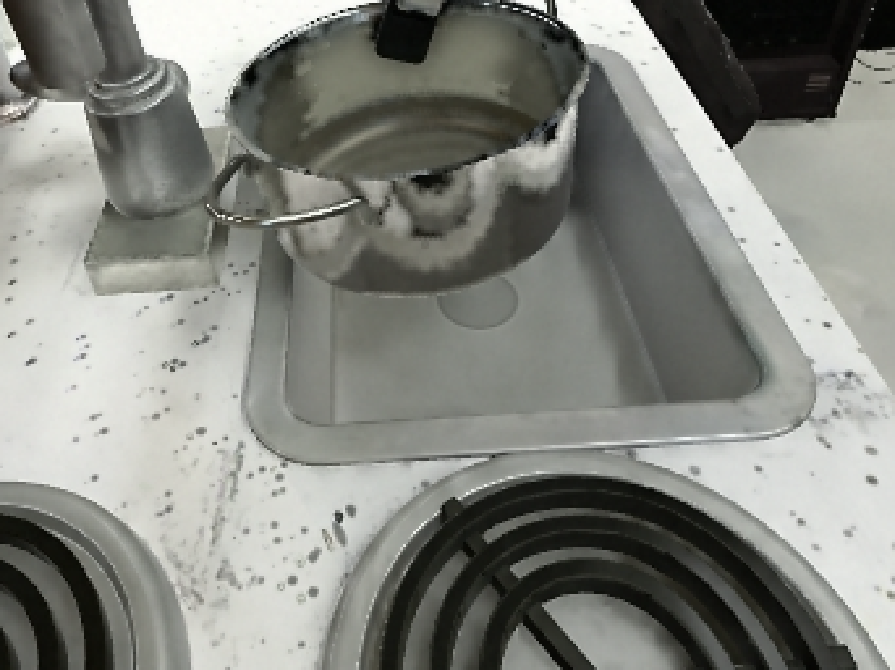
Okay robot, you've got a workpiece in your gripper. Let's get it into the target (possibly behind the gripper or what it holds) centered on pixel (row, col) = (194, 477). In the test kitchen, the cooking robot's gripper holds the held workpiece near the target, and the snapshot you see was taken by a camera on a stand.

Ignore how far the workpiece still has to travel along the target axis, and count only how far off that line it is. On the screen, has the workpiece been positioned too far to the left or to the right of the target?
It has been positioned too far to the left.
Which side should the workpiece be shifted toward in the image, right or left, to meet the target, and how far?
Right, 24 mm
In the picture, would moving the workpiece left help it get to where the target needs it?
No
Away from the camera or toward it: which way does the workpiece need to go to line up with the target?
away
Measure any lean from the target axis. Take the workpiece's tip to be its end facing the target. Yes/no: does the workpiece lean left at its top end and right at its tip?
yes
